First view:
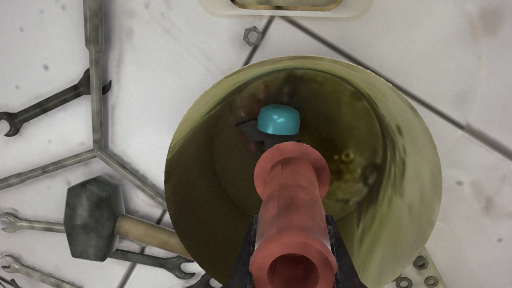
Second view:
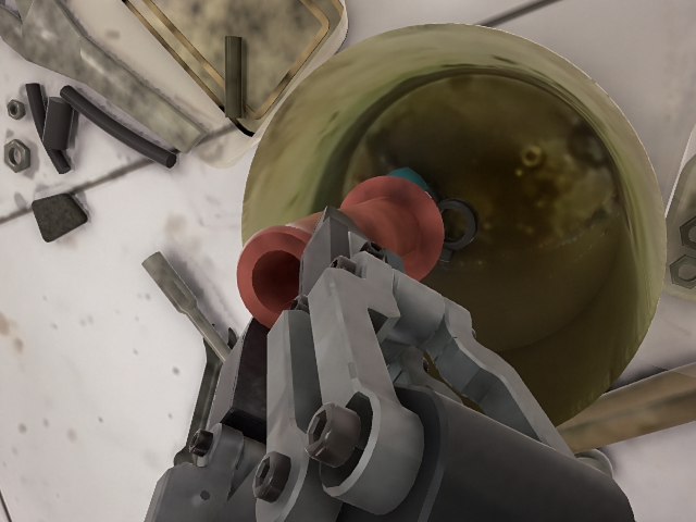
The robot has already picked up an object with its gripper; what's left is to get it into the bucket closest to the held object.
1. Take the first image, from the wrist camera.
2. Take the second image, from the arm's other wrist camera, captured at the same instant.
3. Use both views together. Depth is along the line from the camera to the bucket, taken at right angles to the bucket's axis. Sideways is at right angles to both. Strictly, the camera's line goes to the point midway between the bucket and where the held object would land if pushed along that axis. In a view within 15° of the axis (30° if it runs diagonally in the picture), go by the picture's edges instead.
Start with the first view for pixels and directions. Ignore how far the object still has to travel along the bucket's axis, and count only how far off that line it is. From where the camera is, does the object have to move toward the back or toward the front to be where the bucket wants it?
back
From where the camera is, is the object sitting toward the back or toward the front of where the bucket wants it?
front
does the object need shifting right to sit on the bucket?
yes
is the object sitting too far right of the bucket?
no
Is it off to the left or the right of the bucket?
left
